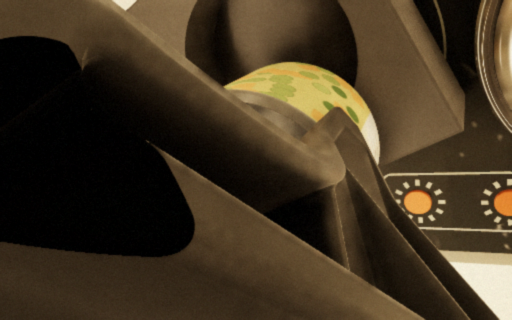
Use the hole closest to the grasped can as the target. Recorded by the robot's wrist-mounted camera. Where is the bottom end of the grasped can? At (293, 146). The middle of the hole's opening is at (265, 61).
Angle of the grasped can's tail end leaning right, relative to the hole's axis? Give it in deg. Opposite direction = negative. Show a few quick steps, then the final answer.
Leading end at (293, 146)
10 mm back along its center line: (286, 155)
If it were straight, that would be at (284, 157)
The difference has a component of 1.1 px right
At about 2.68 px/mm, that's 1.1 / 2.68 = 0.4 mm
Its tail end leans asin(0.4 / 10) = 2° that way, so its leading end points left
Answer: 2
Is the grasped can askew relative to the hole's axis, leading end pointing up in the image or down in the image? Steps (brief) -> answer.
Leading end at (293, 146)
10 mm back along its center line: (286, 155)
If it were straight, that would be at (284, 157)
The difference has a component of 2.2 px up in the image
At about 2.51 px/mm, that's 2.2 / 2.51 = 0.9 mm
Its tail end leans asin(0.9 / 10) = 5° that way, so its leading end points down in the image
Answer: down
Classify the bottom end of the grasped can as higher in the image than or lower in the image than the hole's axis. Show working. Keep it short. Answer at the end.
Leading end at (293, 146), hole at (265, 61)
Gap along the axis ≈ 3.6 mm
Pushed straight in, it lands at (296, 143)
Its miss has a component of 77.3 px down in the image
Scale that way ≈ 2.54 px/mm
Offset = 77.3 / 2.54 = 30.4 mm
Answer: lower
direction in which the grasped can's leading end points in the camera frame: [0.34, -0.33, 0.88]
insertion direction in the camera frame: [0.38, -0.41, 0.83]
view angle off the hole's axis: 25 deg
